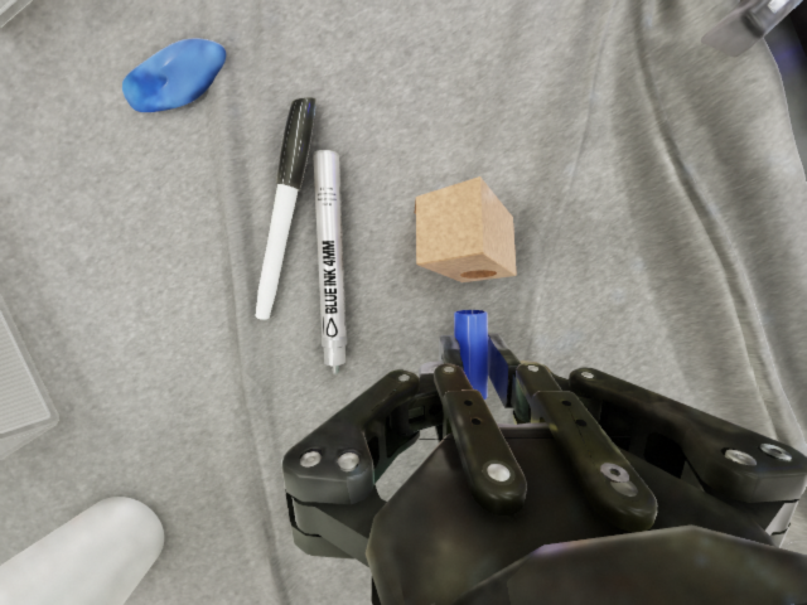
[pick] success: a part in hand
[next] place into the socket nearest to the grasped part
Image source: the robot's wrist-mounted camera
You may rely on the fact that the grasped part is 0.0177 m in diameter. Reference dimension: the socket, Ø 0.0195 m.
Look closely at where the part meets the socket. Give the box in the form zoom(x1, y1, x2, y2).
zoom(350, 250, 550, 450)
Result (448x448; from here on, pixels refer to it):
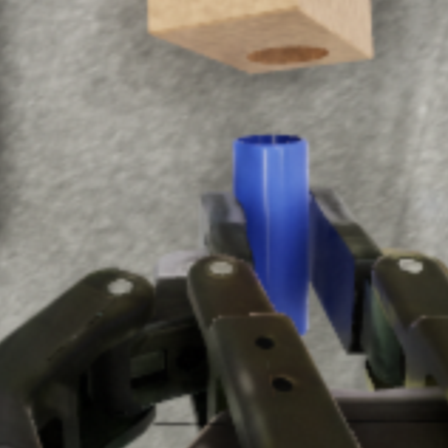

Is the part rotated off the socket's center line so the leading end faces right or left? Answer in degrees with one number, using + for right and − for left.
1.3

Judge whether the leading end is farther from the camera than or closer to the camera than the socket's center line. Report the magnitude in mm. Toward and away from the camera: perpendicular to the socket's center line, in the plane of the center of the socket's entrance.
Can't tell exactly from this view: probably between 7.0 mm closer and 7.0 mm farther. I'd look again from closer, or from another side.

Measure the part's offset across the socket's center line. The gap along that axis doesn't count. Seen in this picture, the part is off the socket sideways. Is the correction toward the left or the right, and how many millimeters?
Toward the right, 4.8 mm

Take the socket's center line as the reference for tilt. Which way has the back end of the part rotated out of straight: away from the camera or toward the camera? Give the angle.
Away from the camera, 14.0°

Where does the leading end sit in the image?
(269, 139)

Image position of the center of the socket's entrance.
(286, 55)

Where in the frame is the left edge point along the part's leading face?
(232, 139)

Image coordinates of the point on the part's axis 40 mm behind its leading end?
(272, 302)

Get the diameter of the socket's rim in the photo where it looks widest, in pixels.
83 px

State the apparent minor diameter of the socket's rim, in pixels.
17 px

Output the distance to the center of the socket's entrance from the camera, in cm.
17.3 cm

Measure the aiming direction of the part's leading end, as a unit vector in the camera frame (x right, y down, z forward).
[-0.04, -0.99, -0.11]

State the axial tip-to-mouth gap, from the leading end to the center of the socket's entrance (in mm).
20.4 mm

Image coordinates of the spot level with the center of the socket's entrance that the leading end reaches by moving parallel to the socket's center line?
(266, 54)

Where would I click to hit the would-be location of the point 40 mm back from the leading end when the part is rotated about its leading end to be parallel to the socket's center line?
(276, 313)

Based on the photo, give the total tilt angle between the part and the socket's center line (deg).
14.1°
